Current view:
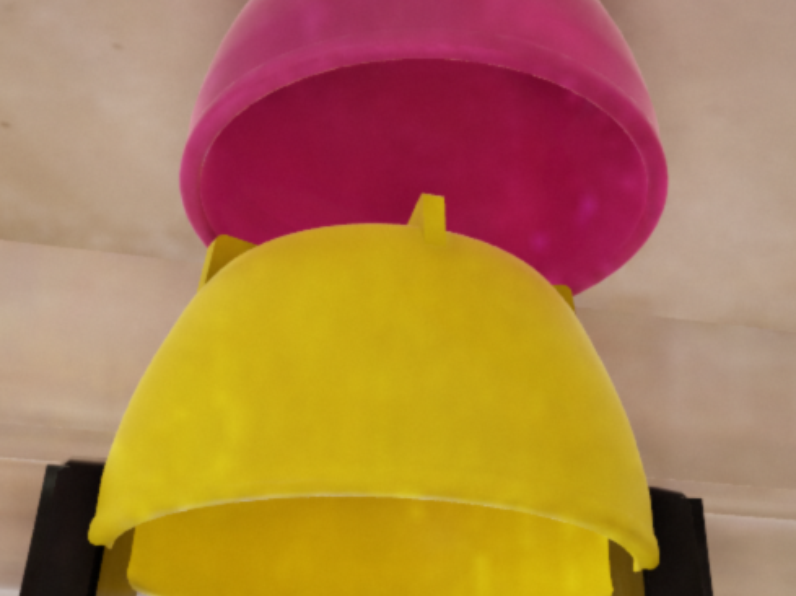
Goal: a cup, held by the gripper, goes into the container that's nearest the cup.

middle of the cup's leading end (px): (384, 291)
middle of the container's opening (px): (422, 214)
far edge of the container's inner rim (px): (418, 321)
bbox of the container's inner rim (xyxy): [197, 60, 648, 321]
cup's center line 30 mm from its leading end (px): (375, 535)
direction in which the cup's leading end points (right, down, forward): [0.02, -0.88, 0.47]
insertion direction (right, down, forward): [0.01, -0.87, 0.49]
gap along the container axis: 9 mm
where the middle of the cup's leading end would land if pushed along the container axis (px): (386, 230)

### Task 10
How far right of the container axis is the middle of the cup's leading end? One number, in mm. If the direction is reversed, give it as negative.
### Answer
-4

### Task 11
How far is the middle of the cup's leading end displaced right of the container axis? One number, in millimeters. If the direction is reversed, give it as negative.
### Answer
-4

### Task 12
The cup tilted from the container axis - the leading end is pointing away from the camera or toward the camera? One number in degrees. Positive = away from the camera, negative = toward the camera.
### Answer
-1

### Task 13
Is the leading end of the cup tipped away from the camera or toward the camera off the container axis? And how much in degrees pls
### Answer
toward, 1 deg

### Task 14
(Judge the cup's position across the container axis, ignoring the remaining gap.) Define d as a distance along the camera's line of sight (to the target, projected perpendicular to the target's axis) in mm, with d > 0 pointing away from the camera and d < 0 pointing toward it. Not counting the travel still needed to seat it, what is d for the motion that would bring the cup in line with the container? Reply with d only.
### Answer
-4
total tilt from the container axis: 2 deg
